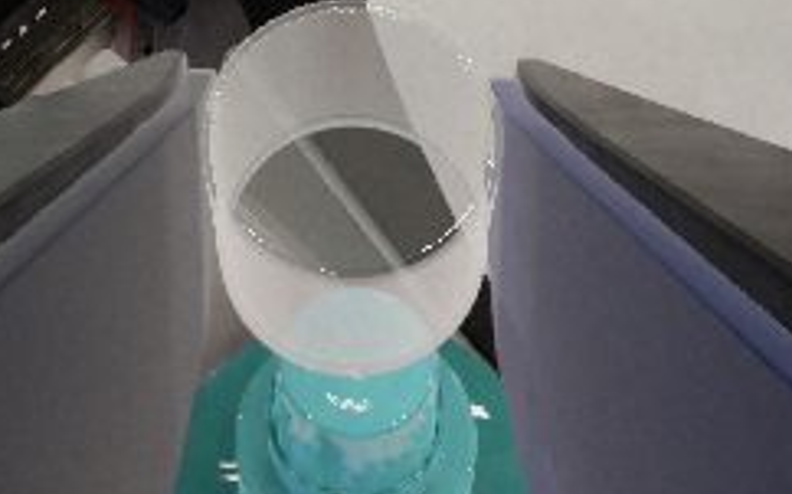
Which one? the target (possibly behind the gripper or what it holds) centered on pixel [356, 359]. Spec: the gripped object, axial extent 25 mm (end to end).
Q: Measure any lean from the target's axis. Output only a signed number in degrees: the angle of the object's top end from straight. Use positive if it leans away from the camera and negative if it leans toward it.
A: -7.3
